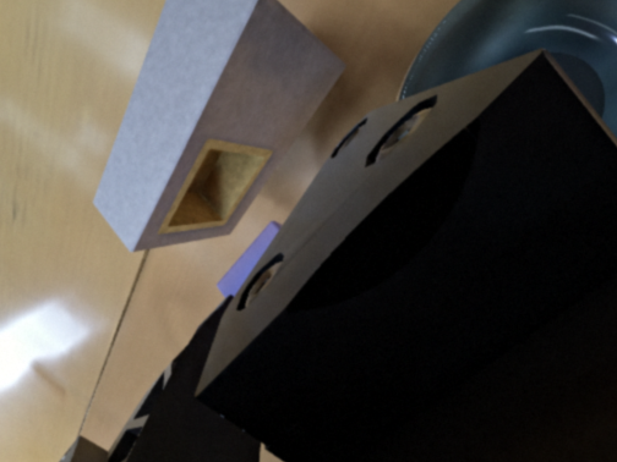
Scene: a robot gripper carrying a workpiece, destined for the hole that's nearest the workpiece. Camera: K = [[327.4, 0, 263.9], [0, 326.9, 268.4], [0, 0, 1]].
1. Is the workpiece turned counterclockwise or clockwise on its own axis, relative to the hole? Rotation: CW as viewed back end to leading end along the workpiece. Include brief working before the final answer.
Across its leading end, its midline runs from (238, 286) to (291, 227)
Matched to the hole, that would run from (244, 286) to (286, 226)
So it's rolled about 13° clockwise
Answer: Clockwise
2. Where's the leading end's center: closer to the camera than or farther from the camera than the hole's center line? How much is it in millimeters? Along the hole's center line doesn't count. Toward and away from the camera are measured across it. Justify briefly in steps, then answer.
Leading end at (264, 258), hole at (217, 190)
Gap along the axis ≈ 27.6 mm
Pushed straight in, it lands at (217, 205)
Its miss has a component of 10.9 px farther from the camera
Scale that way ≈ 1.34 px/mm
Offset = 10.9 / 1.34 = 8.1 mm
Answer: 8.1 mm farther
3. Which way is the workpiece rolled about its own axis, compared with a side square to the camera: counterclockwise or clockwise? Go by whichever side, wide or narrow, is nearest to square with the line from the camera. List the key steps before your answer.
Across its leading end, its midline runs from (238, 286) to (291, 227)
Square to the camera, that would run from (232, 284) to (296, 231)
So it's rolled about 19° counterclockwise
Answer: Counterclockwise
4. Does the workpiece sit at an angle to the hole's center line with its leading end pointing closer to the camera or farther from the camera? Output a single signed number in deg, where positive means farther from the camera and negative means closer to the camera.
11
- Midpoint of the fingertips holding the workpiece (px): (284, 280)
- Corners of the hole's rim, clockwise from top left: (209, 148), (265, 157), (223, 220), (166, 227)
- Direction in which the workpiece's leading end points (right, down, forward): [-0.57, -0.71, 0.42]
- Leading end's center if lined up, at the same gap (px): (267, 246)
